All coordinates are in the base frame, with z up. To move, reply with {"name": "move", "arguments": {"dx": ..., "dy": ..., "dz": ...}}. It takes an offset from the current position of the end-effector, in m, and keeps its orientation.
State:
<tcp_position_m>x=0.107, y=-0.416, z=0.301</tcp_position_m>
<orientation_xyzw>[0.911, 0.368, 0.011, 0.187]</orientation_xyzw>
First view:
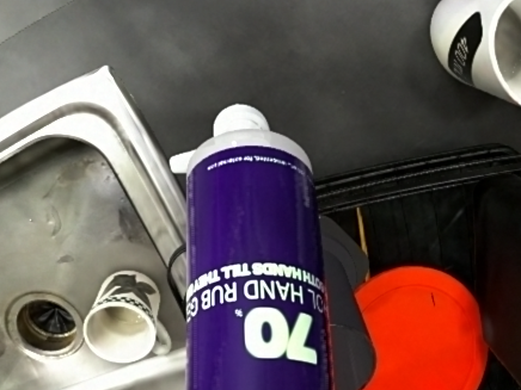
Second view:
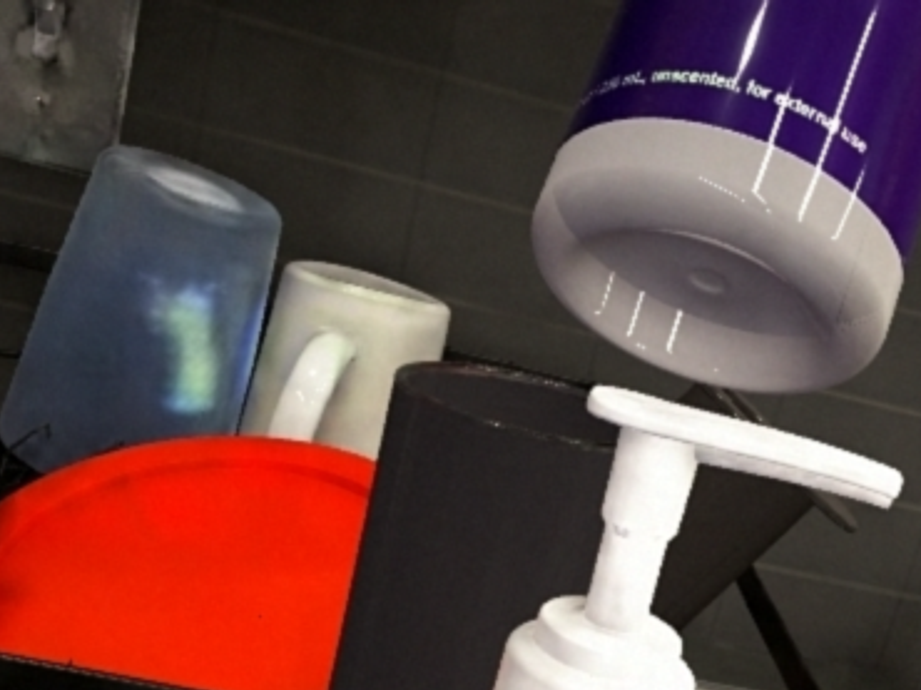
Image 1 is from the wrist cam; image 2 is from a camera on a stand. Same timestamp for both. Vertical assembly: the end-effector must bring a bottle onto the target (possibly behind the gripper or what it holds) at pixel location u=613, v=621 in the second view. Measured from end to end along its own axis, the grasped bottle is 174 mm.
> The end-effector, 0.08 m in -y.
{"name": "move", "arguments": {"dx": 0.000, "dy": -0.080, "dz": 0.000}}
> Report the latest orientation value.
[0.911, 0.368, 0.011, 0.187]
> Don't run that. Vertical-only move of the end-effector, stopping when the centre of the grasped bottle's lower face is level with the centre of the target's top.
{"name": "move", "arguments": {"dx": 0.000, "dy": 0.000, "dz": -0.043}}
